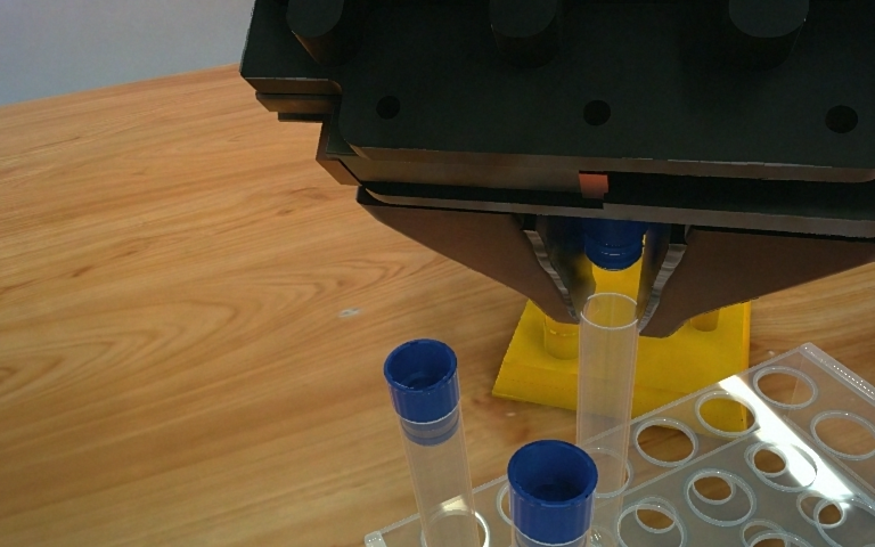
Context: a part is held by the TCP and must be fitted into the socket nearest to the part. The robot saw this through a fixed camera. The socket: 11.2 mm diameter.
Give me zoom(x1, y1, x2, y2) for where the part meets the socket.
zoom(510, 190, 690, 370)
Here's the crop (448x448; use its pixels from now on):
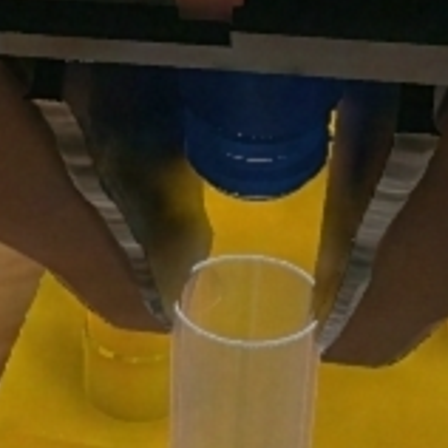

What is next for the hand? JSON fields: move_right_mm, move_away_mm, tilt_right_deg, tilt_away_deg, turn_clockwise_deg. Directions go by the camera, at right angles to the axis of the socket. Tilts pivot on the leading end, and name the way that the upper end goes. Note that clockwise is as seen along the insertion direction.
{"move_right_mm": -0.1, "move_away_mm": -3.1, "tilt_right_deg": 0, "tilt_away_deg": 12, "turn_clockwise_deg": 0}

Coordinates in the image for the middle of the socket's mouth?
[248, 299]

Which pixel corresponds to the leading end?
[256, 158]

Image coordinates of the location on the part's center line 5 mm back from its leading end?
[258, 112]

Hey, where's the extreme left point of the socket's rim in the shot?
[176, 295]

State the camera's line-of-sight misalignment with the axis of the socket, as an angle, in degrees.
52 degrees

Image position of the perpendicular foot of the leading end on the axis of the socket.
[254, 181]

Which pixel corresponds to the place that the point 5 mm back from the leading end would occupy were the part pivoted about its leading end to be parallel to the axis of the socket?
[258, 104]

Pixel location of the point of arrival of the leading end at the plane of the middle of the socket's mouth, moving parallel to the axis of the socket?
[250, 276]
